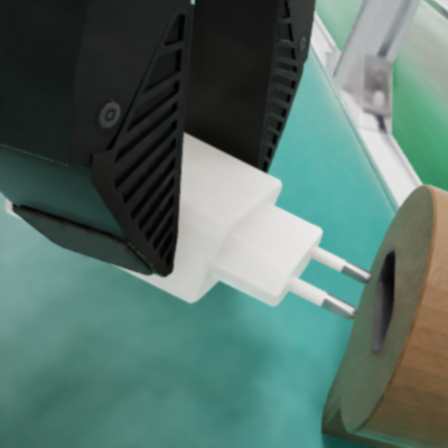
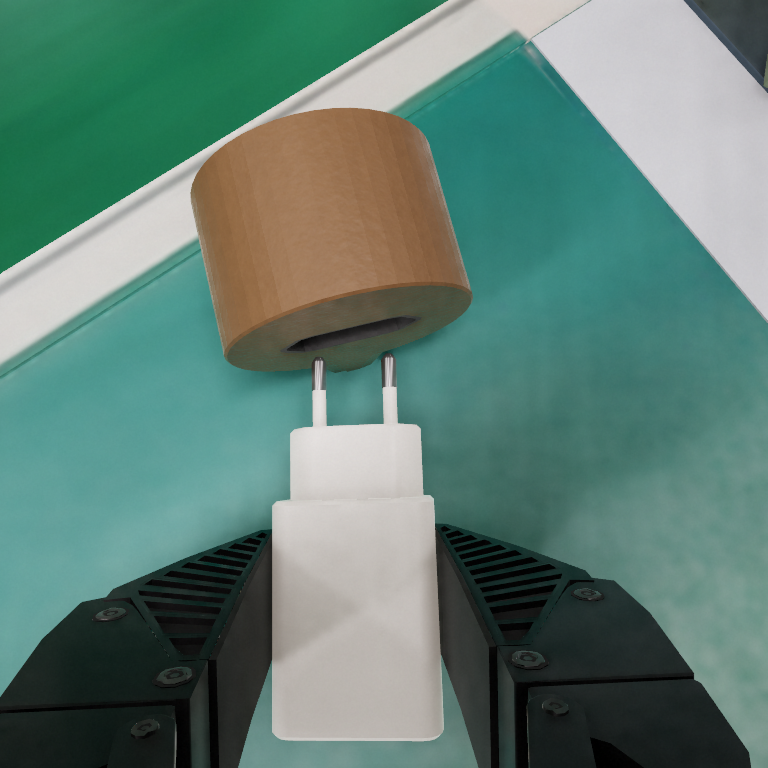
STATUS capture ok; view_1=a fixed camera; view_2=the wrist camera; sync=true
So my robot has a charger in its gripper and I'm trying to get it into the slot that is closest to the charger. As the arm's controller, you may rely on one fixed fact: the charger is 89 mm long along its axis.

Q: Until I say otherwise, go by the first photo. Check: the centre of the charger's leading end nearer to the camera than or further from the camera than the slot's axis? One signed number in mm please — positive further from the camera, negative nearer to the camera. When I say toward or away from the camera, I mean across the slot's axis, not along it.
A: 2
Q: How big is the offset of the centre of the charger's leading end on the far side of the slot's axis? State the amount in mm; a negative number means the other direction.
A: 2
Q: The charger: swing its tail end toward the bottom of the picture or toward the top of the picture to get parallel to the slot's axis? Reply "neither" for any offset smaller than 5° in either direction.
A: down
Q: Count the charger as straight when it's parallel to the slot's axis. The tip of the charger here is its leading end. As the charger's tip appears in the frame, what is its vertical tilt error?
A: Tip tilted down
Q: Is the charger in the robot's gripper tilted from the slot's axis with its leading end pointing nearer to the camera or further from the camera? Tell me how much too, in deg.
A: 10° nearer
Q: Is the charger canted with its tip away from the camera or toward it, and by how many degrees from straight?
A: Tip toward the camera, 10°
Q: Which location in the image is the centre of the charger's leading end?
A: (363, 296)
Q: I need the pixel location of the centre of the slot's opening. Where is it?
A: (384, 296)
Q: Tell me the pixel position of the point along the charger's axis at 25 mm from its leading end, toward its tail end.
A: (282, 256)
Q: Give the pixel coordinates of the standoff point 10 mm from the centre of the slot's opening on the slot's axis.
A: (350, 285)
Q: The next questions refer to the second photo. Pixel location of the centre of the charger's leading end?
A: (353, 355)
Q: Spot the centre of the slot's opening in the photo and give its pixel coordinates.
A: (351, 334)
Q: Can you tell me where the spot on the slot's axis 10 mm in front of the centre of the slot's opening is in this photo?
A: (360, 371)
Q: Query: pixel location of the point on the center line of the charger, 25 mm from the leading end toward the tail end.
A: (355, 450)
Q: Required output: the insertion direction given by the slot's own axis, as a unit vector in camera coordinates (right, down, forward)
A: [-0.25, -0.96, 0.15]
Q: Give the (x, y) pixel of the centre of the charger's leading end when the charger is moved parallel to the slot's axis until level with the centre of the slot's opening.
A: (349, 338)
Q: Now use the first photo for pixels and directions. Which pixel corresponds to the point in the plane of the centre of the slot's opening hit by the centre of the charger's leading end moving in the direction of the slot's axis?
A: (380, 301)
